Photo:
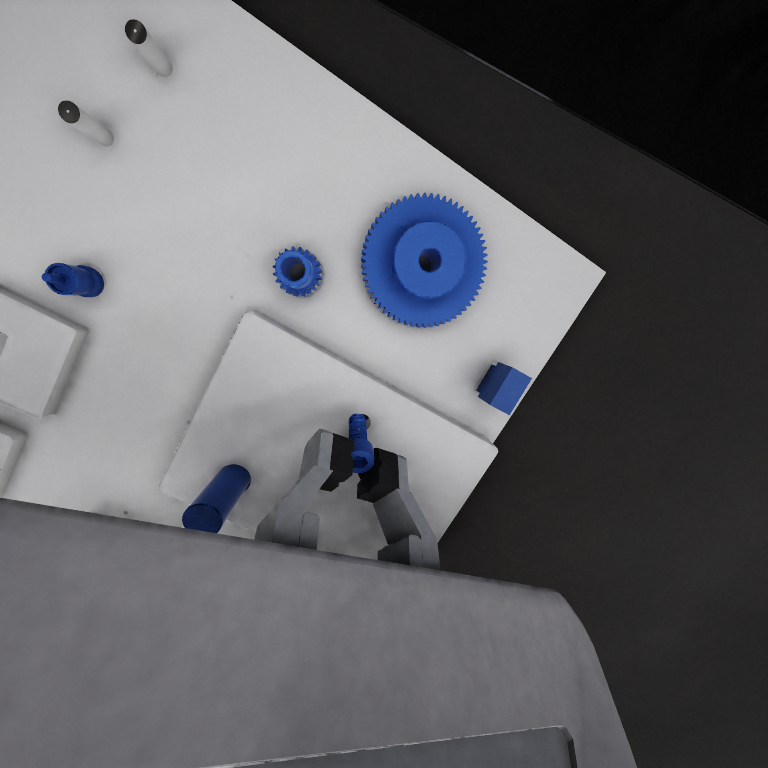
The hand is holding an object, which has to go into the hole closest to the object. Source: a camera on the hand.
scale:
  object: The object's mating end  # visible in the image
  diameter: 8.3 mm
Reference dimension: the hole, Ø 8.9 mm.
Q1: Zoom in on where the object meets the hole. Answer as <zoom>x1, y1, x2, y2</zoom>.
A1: <zoom>320, 390, 420, 490</zoom>
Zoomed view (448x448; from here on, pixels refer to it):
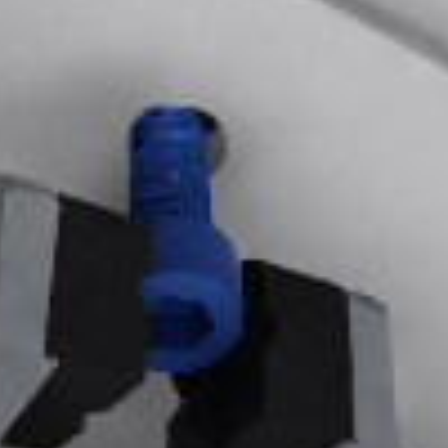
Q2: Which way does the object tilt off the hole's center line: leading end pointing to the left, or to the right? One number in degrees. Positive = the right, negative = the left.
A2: 0
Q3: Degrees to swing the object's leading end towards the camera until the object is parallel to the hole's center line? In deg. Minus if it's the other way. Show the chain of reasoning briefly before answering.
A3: Leading end at [166, 132]
20 mm back along its center line: [171, 261]
If it were straight, that would be at [167, 199]
The difference has a component of 66.4 px further from the camera
At about 9.79 px/mm, that's 66.4 / 9.79 = 6.8 mm
Its tail end leans asin(6.8 / 20) = 20° that way, so its leading end points nearer to the camera
So: -20
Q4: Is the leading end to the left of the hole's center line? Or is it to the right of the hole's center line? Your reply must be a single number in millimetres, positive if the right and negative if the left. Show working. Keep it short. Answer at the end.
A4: Leading end at [166, 132], hole at [188, 145]
Gap along the axis ≈ 10.7 mm
Pushed straight in, it lands at [165, 103]
Its miss has a component of 20.8 px to the left
Scale that way ≈ 8.65 px/mm
Offset = 20.8 / 8.65 = 2.4 mm
So: -2.4
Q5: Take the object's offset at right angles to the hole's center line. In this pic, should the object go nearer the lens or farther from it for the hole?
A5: Farther
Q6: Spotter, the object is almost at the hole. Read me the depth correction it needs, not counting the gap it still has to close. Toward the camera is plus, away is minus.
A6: -5.3 mm
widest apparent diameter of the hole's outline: 78 px
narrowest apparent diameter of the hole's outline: 73 px
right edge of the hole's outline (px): [227, 143]
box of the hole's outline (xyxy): [149, 108, 227, 182]
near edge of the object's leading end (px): [165, 101]
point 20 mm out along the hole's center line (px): [192, 209]
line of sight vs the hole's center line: 19°
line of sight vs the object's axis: 38°
